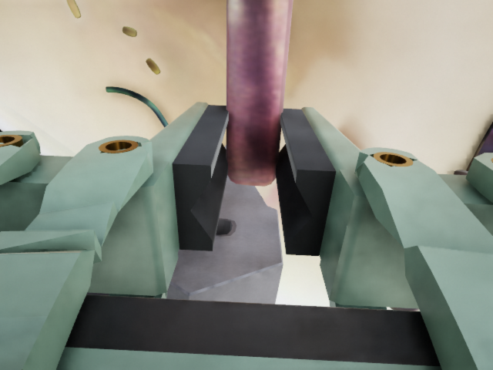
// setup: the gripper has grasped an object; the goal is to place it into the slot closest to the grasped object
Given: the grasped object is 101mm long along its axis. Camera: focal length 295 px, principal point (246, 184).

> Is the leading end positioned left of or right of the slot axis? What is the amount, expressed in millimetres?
Right, 16 mm

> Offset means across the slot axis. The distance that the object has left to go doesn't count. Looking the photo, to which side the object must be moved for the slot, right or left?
Left

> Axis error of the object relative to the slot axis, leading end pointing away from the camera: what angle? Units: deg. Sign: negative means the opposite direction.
-1

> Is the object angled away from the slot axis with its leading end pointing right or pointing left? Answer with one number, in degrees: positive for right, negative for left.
4

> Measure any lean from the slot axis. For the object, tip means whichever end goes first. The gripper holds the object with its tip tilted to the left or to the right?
The tip is tilted to the right.

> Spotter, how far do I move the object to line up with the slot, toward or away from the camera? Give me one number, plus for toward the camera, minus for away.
+6 mm

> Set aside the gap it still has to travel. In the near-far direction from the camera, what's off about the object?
It's too far from the camera.

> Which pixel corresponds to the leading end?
(252, 183)

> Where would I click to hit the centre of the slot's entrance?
(206, 225)

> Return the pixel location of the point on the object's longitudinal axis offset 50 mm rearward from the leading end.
(258, 31)

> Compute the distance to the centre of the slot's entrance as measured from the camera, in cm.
11.3 cm

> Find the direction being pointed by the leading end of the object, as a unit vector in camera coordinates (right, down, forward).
[-0.03, 0.88, 0.47]

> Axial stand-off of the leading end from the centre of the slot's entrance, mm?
16 mm

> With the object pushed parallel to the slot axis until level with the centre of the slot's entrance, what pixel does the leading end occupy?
(248, 218)
